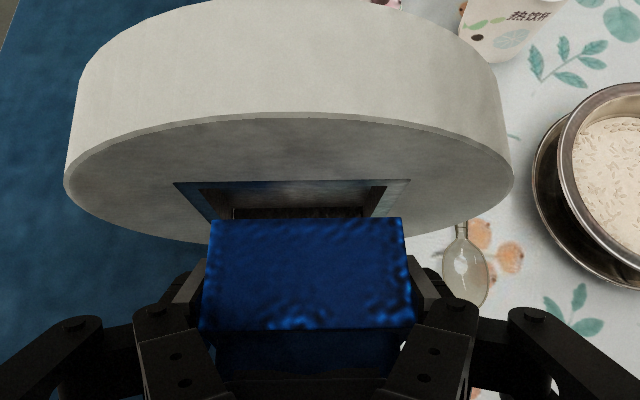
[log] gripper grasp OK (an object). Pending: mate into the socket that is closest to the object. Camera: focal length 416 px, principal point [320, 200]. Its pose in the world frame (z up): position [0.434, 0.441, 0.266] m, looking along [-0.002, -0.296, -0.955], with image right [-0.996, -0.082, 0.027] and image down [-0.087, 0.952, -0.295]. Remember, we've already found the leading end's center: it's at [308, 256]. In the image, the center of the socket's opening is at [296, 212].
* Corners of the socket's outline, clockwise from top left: [197, 188], [388, 185], [363, 228], [231, 231]
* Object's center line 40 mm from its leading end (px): [309, 363]
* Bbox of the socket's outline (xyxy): [197, 185, 388, 231]
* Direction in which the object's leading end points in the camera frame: [-0.02, -0.86, 0.51]
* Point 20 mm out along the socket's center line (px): [296, 260]
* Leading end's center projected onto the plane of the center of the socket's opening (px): [307, 210]
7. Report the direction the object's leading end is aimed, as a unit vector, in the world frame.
[0.10, -0.97, -0.24]
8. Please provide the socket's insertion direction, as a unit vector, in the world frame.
[0.11, -0.99, 0.00]
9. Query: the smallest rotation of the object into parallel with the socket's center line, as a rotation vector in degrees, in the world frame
[-14, -1, 0]
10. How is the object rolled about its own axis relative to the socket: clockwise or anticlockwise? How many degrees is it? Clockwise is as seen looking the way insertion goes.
Anticlockwise, 0.5°
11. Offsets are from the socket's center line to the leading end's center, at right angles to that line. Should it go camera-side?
No.
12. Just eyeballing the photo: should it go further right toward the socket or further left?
It should go further left.
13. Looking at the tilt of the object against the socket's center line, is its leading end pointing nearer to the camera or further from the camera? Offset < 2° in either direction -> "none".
Further
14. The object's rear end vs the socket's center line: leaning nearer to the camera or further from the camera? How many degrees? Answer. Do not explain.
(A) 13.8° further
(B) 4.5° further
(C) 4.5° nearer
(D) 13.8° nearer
D
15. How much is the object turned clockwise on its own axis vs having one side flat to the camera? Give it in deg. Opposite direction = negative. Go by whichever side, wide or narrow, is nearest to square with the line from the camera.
-0.5
